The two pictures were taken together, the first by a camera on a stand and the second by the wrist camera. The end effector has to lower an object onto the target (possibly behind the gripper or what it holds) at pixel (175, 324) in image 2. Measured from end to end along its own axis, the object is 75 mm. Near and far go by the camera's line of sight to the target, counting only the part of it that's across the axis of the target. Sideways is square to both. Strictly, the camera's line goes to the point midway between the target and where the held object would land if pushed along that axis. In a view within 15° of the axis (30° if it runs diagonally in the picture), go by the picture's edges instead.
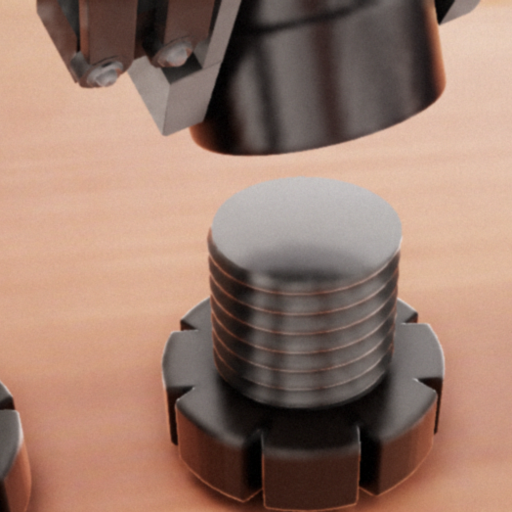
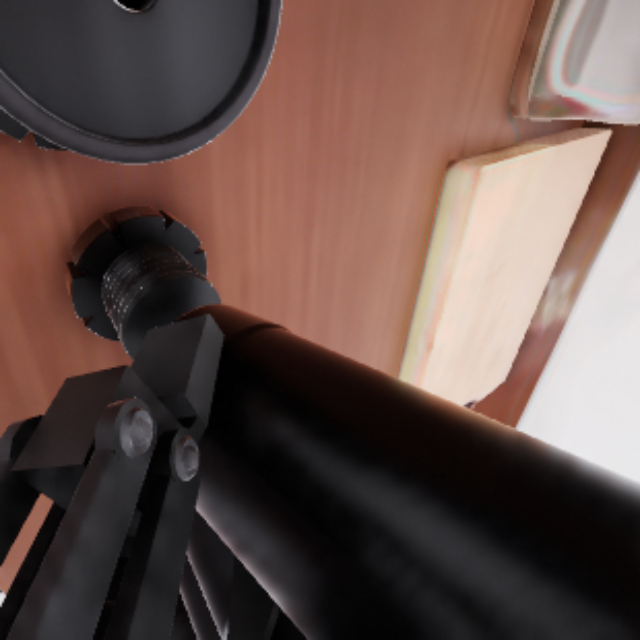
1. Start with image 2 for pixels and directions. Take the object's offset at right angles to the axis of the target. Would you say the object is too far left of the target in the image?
Yes
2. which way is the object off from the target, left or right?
left
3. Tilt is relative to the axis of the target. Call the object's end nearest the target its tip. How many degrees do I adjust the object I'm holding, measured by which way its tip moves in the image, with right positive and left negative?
14.6°
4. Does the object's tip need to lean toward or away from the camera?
It needs to lean toward the camera.
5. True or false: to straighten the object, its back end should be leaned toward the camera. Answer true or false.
false
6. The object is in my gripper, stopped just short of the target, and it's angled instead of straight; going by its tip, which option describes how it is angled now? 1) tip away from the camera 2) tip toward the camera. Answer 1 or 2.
1
